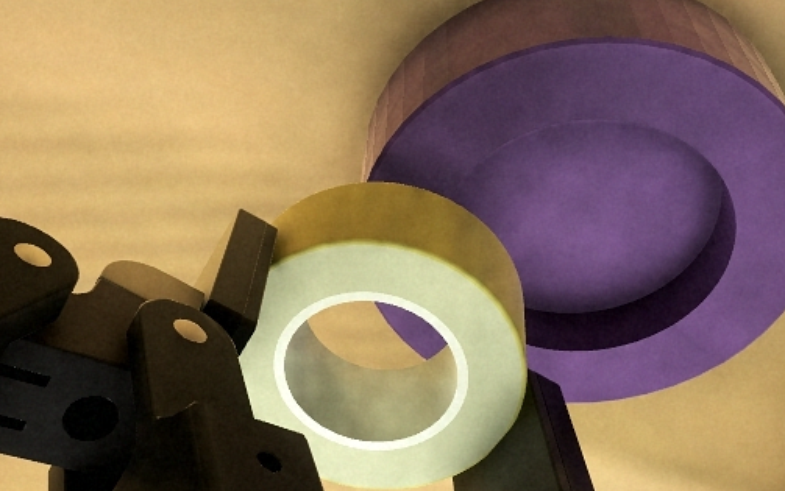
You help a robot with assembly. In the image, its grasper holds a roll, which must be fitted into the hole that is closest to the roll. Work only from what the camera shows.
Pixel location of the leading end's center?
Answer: (381, 305)
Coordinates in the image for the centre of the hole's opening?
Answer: (584, 244)
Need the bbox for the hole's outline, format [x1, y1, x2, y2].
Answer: [438, 119, 735, 351]
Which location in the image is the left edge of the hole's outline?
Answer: (438, 252)
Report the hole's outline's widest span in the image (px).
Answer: 299 px
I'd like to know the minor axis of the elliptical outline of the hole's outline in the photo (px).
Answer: 229 px
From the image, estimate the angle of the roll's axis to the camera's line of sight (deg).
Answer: 34 deg
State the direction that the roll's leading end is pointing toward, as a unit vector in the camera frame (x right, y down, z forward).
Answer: [0.14, -0.46, 0.88]
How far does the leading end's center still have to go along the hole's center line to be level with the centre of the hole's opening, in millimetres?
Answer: 20.9 mm
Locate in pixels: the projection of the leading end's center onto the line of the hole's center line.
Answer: (599, 324)
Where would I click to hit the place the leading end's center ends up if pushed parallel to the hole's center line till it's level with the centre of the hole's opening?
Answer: (385, 227)
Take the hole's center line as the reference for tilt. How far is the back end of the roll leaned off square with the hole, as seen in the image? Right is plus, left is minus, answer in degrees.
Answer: -2°
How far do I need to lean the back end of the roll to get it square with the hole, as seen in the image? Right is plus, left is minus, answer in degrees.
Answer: 2°
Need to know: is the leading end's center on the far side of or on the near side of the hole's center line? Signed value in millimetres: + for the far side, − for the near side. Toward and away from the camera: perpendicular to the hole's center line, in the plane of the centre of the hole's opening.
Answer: -6.3
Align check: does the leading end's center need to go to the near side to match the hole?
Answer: No
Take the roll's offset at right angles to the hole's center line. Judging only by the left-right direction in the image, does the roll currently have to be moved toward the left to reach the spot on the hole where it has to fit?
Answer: No
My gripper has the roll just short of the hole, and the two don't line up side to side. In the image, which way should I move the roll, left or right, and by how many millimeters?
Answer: Right, 34.3 mm
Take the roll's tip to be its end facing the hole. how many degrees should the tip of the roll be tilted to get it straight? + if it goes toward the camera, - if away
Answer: +7°
